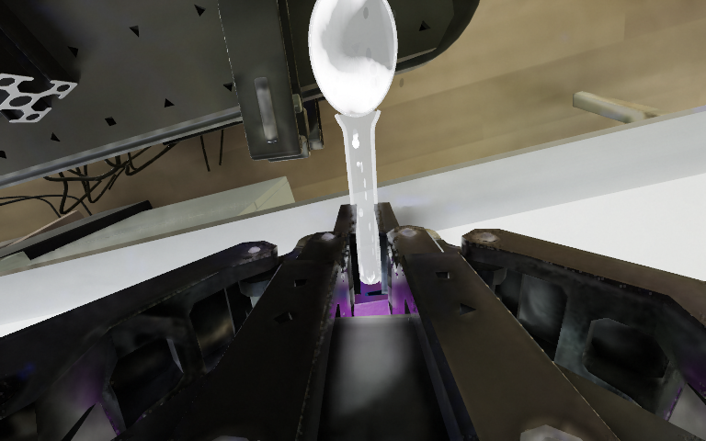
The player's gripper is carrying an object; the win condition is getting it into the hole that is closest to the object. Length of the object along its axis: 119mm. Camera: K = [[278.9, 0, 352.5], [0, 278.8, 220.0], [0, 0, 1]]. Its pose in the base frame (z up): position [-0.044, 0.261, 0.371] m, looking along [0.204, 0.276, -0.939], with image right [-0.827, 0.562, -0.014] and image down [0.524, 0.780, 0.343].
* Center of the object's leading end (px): x=370, y=283
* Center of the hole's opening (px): x=379, y=292
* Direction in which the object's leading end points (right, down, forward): [0.09, 0.82, 0.56]
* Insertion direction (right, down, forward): [0.19, 0.92, 0.33]
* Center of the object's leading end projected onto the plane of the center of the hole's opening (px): x=372, y=291
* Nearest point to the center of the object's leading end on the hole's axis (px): x=377, y=284

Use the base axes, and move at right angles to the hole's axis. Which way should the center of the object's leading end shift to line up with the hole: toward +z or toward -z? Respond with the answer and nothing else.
+z

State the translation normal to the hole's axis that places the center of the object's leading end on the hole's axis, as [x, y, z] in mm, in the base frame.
[-3.0, 1.3, 1.8]

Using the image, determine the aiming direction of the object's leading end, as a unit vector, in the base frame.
[0.47, 0.85, -0.25]

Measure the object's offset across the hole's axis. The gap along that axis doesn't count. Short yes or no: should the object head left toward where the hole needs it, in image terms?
No

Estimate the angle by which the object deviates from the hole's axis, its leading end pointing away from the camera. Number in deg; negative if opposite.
15

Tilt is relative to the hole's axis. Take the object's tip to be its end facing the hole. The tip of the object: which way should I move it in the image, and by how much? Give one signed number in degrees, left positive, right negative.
-5°

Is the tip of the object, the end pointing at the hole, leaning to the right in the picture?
No
